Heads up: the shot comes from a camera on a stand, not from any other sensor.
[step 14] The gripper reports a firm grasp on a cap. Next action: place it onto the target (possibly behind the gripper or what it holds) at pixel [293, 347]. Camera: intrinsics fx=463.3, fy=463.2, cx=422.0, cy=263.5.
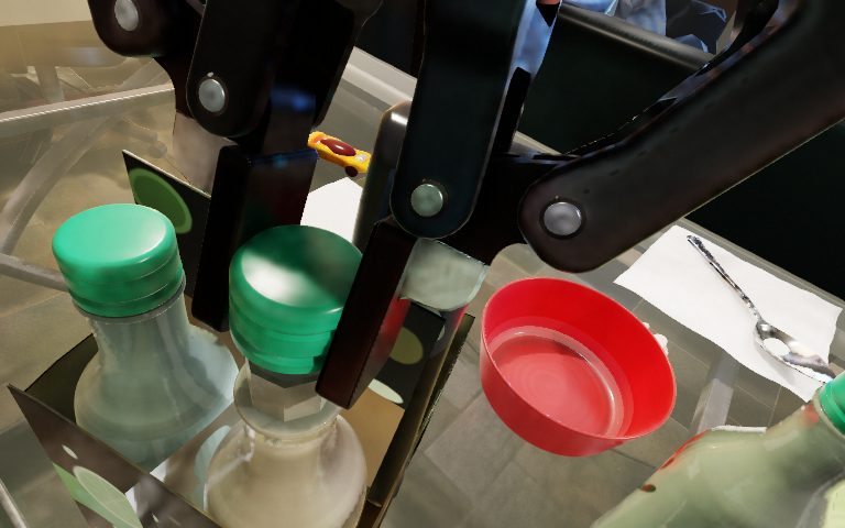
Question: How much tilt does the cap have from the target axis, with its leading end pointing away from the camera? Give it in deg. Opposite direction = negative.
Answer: 0

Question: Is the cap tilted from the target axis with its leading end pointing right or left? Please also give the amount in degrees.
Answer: 3 degrees left
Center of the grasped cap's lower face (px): (296, 322)
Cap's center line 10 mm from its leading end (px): (300, 289)
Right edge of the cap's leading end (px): (358, 325)
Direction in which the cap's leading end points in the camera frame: [-0.26, 0.73, 0.64]
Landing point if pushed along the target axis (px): (295, 348)
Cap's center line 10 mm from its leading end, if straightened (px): (297, 288)
